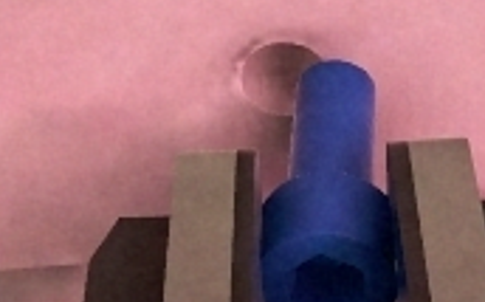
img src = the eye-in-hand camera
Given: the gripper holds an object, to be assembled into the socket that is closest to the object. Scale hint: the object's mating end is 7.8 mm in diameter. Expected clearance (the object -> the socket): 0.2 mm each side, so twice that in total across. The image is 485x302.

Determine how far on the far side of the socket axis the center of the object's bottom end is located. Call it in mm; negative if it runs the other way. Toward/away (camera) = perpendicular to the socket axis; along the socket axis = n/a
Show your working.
Leading end at [336, 88], socket at [284, 80]
Gap along the axis ≈ 1.4 mm
Pushed straight in, it lands at [336, 80]
Its miss has a component of 3.0 px toward the camera
Scale that way ≈ 8.4 px/mm
Offset = 3.0 / 8.4 = 0.4 mm
Answer: -0.4
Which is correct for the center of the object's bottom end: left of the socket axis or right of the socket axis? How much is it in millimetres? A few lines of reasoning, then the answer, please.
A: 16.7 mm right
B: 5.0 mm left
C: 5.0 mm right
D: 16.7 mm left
Leading end at [336, 88], socket at [284, 80]
Gap along the axis ≈ 1.4 mm
Pushed straight in, it lands at [336, 80]
Its miss has a component of 51.6 px right
Scale that way ≈ 10.22 px/mm
Offset = 51.6 / 10.22 = 5.0 mm
Answer: C
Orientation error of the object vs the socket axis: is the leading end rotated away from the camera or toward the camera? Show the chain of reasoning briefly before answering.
If it were straight, the object would be seen about 35° from end-on
It's seen about 38° from end-on
Its back end leans 38 - 35 = 3° away from the camera, so its leading end points toward the camera
Answer: Toward
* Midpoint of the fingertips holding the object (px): [329, 280]
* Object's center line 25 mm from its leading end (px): [326, 272]
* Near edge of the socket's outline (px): [286, 44]
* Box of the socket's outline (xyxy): [242, 44, 326, 115]
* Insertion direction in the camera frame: [0.06, -0.55, 0.83]
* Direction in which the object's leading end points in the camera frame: [0.07, -0.60, 0.80]
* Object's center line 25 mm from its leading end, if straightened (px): [329, 260]
